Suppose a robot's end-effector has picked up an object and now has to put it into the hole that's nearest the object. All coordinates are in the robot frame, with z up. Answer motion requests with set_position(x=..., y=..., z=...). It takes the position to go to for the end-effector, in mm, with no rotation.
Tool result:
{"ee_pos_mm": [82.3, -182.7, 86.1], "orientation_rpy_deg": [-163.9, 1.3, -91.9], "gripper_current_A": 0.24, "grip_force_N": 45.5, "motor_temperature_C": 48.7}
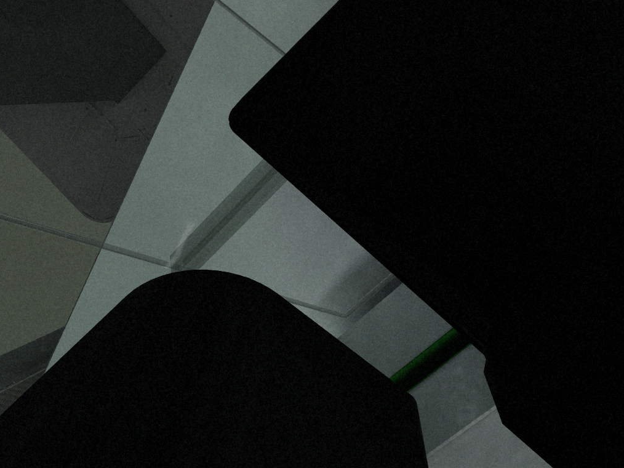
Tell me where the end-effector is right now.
[82.3, -182.7, 86.1]
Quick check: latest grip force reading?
45.5 N
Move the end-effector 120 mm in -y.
set_position(x=82.3, y=-302.7, z=86.1)
